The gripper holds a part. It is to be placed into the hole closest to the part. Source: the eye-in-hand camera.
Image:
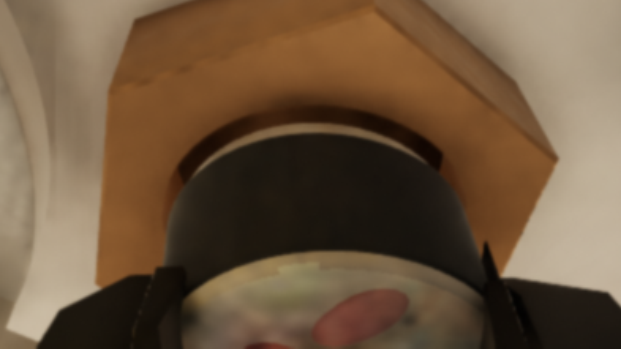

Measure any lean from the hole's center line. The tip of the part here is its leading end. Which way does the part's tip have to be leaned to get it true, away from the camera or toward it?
Away

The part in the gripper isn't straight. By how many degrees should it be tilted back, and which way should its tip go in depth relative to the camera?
4°, tip away from the camera

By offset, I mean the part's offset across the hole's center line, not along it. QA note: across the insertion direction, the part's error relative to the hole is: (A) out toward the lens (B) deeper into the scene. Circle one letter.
A
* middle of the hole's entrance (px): (313, 228)
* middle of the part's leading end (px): (312, 216)
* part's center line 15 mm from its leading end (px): (320, 317)
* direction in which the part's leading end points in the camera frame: [-0.02, -0.60, 0.80]
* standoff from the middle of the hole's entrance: 1.6 mm
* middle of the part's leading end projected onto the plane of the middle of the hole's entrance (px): (311, 208)
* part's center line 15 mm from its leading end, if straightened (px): (318, 311)
